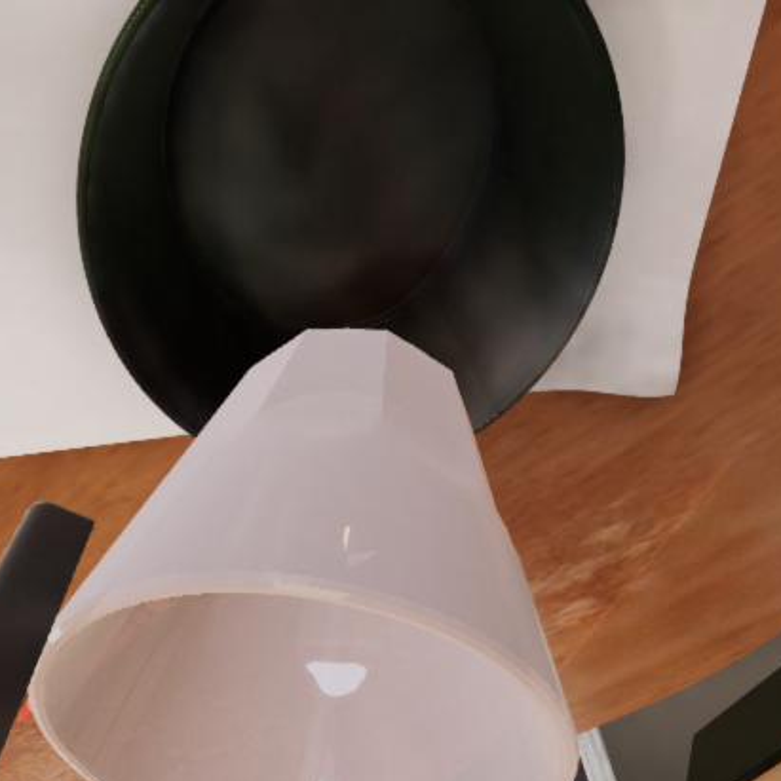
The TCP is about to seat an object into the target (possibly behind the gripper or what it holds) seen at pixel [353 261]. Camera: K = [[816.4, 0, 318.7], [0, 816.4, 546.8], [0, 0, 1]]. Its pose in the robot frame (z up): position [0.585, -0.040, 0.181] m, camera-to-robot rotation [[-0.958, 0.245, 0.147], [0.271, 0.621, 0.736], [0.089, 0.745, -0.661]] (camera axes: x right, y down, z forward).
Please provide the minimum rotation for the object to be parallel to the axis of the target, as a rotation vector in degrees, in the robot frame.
[-4, -12, 0]
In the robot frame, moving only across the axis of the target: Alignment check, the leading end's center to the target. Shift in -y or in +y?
-y
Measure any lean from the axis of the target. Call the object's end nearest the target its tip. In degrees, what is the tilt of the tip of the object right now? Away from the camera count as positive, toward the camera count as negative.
+3°
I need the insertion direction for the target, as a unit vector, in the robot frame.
[0.00, 0.00, -1.00]
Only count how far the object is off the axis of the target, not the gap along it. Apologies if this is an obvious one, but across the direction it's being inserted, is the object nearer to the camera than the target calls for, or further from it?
further
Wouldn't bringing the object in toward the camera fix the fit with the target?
Yes
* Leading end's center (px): (354, 422)
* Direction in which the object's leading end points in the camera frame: [0.14, -0.73, 0.67]
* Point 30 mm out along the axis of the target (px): (380, 381)
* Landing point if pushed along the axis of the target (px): (342, 356)
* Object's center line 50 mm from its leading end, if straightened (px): (405, 705)
